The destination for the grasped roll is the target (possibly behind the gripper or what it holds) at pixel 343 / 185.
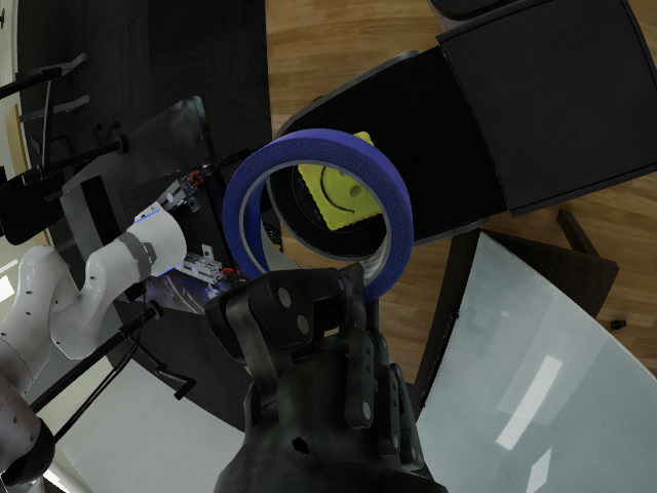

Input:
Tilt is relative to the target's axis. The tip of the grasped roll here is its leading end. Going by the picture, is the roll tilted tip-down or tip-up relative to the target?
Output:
tip-up

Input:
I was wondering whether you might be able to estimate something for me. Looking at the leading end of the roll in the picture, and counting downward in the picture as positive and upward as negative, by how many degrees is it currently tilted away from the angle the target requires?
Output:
-3°

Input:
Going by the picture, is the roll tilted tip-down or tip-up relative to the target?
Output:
tip-up

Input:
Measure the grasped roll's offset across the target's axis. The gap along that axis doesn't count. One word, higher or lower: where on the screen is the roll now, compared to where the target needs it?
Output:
lower

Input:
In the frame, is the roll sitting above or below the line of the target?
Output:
Below

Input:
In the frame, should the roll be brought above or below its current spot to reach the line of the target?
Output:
Above

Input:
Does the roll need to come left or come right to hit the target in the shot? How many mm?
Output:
Right, 3 mm

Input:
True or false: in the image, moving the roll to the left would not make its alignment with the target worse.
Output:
False

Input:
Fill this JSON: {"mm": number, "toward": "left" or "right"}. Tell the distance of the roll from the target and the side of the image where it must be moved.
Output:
{"mm": 3, "toward": "right"}

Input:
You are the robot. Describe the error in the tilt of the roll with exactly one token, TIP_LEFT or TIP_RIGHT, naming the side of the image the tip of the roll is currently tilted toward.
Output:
TIP_LEFT
